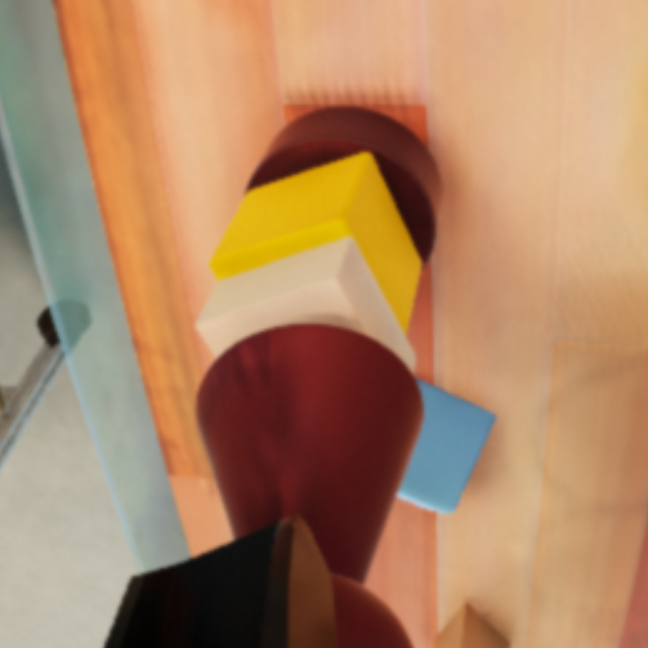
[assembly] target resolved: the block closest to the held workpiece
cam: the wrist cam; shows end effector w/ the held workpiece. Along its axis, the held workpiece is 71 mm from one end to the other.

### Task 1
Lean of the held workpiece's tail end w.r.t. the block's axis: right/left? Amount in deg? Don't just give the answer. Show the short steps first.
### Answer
Leading end at (309, 410)
20 mm back along its center line: (307, 495)
If it were straight, that would be at (283, 492)
The difference has a component of 23.6 px right
At about 6.3 px/mm, that's 23.6 / 6.3 = 3.7 mm
Its tail end leans asin(3.7 / 20) = 11° that way, so its leading end points left
Answer: 11 degrees right
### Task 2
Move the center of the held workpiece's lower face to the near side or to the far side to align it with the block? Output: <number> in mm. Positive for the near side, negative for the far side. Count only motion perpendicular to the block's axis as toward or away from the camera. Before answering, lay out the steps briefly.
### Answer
Leading end at (309, 410), block at (300, 366)
Gap along the axis ≈ 4.6 mm
Pushed straight on, it lands at (314, 393)
Its miss has a component of 21.5 px to the far side
Scale that way ≈ 4.28 px/mm
Offset = 21.5 / 4.28 = 5.0 mm
Answer: +5.0
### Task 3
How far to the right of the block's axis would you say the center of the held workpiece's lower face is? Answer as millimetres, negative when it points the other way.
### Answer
+3.8
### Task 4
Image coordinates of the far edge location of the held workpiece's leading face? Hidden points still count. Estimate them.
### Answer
(284, 486)
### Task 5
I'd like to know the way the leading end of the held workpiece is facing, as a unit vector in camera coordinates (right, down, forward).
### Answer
[-0.02, -0.70, 0.71]
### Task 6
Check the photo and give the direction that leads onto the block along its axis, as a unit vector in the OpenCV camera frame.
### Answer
[0.17, -0.68, 0.71]
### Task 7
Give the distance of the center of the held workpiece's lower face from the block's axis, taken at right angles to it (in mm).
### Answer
6.3
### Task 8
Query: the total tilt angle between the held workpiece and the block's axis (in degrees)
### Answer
11
